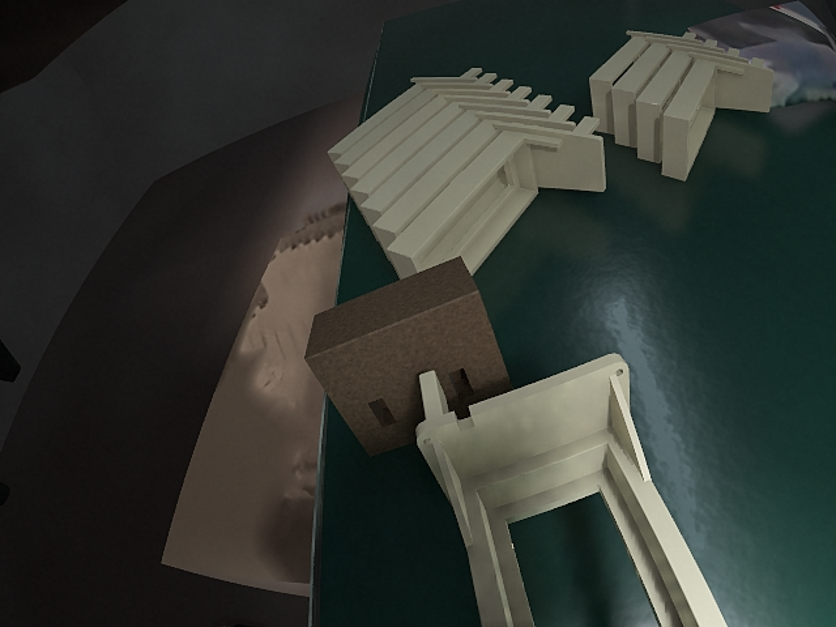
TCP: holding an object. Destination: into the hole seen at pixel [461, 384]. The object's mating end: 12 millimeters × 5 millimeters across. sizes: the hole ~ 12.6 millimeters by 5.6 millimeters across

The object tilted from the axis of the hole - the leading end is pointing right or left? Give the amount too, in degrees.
0.5 degrees right
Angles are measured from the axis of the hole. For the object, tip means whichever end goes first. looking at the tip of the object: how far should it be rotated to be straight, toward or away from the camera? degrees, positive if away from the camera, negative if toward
+1.8°
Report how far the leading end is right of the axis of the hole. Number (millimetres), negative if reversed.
-9.2
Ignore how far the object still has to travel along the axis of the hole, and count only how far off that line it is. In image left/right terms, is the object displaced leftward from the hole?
Yes
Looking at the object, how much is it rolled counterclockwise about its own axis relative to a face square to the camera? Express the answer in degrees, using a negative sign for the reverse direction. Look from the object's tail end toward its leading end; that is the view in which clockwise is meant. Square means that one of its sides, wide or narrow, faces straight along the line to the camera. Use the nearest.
10.3
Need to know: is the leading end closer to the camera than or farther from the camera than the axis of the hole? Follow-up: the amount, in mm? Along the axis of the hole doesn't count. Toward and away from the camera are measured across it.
10.2 mm closer
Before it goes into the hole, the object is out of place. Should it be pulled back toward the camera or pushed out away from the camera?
Pushed out
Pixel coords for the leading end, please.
[432, 385]
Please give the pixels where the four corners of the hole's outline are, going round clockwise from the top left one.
[447, 373], [463, 367], [474, 394], [459, 399]
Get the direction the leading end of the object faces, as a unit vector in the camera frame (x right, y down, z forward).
[-0.09, -0.50, 0.86]
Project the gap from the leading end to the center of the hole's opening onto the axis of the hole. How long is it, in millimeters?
9.9 mm
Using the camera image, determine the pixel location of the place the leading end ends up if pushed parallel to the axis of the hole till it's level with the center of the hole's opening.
[428, 367]
